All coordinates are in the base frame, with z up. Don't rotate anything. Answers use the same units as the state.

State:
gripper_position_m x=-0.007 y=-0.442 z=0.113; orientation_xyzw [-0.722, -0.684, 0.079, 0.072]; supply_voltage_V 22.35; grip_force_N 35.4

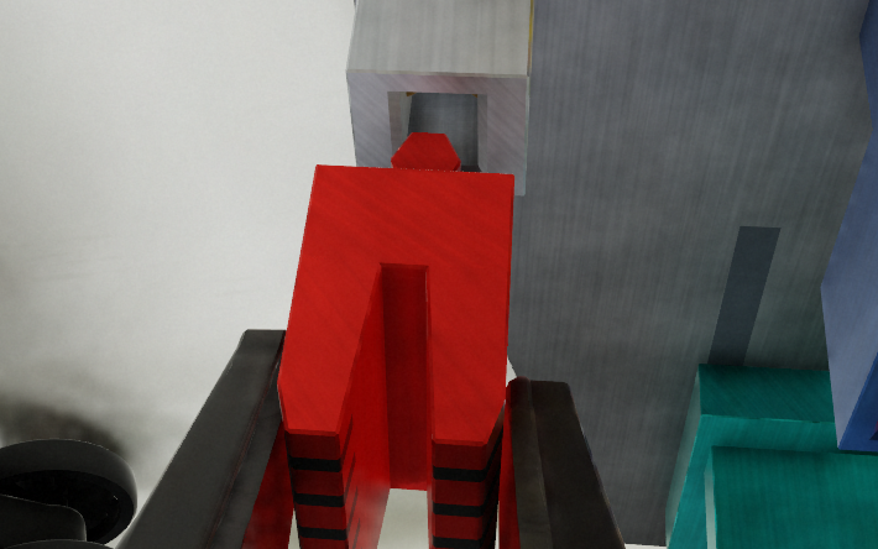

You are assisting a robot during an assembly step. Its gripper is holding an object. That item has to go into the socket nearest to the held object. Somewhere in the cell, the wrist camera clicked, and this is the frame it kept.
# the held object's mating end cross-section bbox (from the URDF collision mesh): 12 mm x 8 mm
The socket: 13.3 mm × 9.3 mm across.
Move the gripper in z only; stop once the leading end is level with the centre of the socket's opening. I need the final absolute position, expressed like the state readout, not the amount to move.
x=-0.007 y=-0.442 z=0.110

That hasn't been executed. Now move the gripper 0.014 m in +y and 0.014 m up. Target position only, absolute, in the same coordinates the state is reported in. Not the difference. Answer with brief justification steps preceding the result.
Now at x=-0.007 y=-0.442 z=0.113
Move by x=0.000 y=0.014 z=0.014
x: -0.007 + 0.000 = -0.007
y: -0.442 + 0.014 = -0.428
z: 0.113 + 0.014 = 0.127
Answer: x=-0.007 y=-0.428 z=0.127
